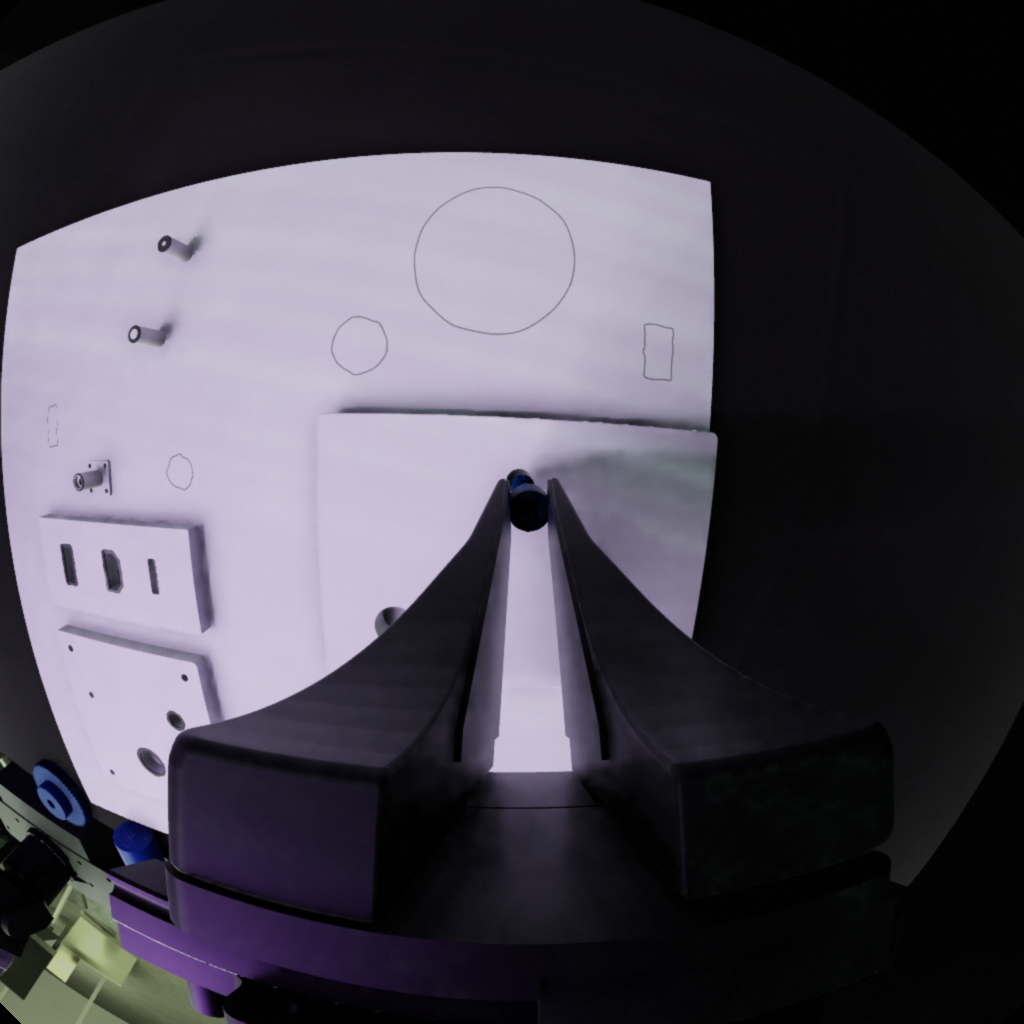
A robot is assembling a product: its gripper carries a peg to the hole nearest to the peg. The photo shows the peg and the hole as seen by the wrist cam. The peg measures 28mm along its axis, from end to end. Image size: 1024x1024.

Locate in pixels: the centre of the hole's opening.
(519, 481)
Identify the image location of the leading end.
(522, 485)
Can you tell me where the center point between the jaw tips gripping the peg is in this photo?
(526, 486)
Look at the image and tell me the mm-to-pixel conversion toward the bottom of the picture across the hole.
2.8
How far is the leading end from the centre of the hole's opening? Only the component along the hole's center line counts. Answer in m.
Can't tell exactly from nearly end-on: about 0.005 to 0.023 m. A side view would settle it.
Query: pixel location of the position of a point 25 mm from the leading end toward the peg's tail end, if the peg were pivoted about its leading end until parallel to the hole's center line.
(526, 497)
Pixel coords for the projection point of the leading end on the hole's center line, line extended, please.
(520, 485)
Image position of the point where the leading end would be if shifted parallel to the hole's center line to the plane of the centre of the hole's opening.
(521, 481)
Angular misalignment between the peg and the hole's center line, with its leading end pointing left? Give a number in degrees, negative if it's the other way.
2
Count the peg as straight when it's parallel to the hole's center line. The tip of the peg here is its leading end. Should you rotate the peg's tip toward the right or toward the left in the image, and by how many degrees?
Toward the right, 2°
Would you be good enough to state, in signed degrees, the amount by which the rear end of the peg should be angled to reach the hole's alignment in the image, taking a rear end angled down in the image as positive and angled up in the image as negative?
-8°
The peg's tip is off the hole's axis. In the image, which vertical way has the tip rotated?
Up
